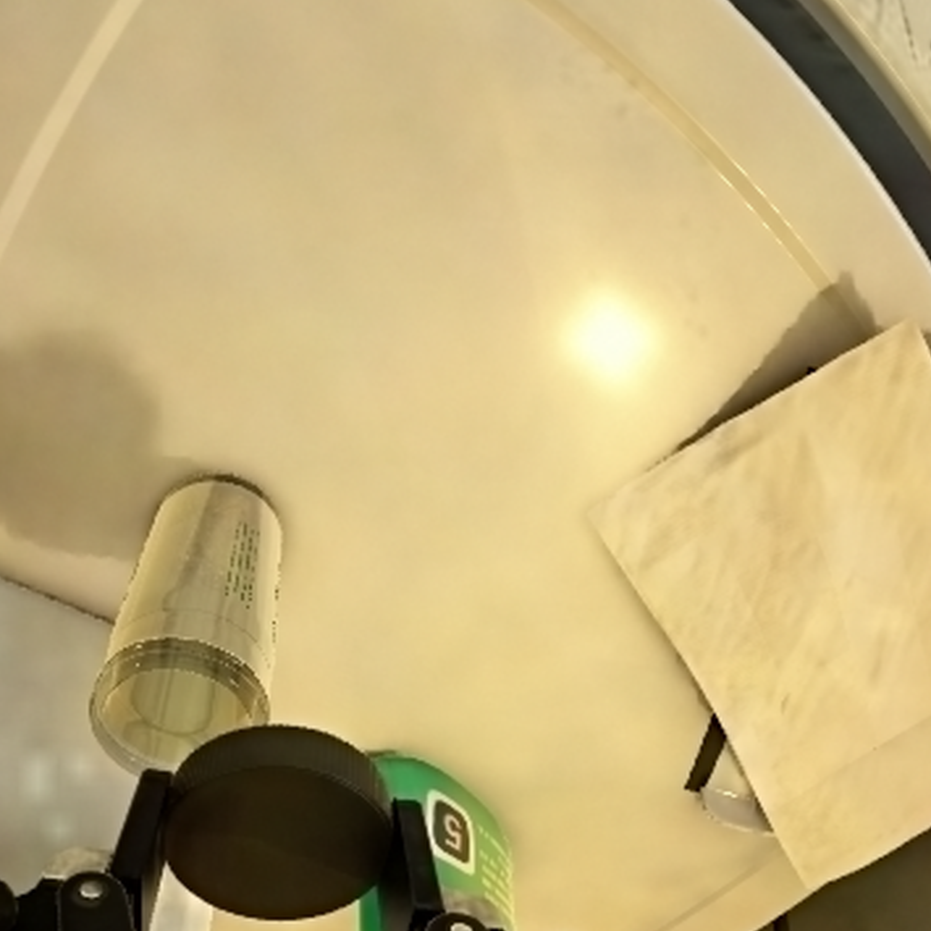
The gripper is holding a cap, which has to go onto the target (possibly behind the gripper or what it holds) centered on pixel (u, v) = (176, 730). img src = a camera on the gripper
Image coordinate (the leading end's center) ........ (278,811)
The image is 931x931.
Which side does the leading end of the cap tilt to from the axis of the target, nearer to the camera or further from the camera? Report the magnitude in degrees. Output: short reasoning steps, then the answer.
Leading end at (278,811)
10 mm back along its center line: (277,843)
If it were straight, that would be at (276,846)
The difference has a component of 2.7 px nearer to the camera
At about 2.75 px/mm, that's 2.7 / 2.75 = 1.0 mm
Its back end leans asin(1.0 / 10) = 6° that way, so its leading end points further from the camera
So: 6° further
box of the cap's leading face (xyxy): [166, 723, 390, 882]
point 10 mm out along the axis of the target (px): (170,759)
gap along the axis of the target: 22.8 mm
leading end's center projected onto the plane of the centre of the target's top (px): (282,741)
